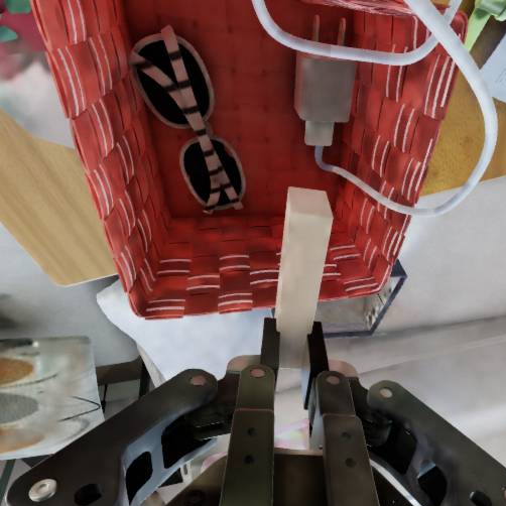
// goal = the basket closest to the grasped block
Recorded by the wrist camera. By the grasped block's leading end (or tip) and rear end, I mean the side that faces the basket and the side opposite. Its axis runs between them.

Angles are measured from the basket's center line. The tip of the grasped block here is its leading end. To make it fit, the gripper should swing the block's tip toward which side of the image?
Left
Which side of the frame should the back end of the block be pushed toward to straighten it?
Right
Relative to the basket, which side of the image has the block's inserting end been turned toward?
Right
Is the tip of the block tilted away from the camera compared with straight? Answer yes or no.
yes
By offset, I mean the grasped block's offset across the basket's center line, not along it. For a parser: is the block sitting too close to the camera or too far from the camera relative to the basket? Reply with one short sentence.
It is too far from the camera.
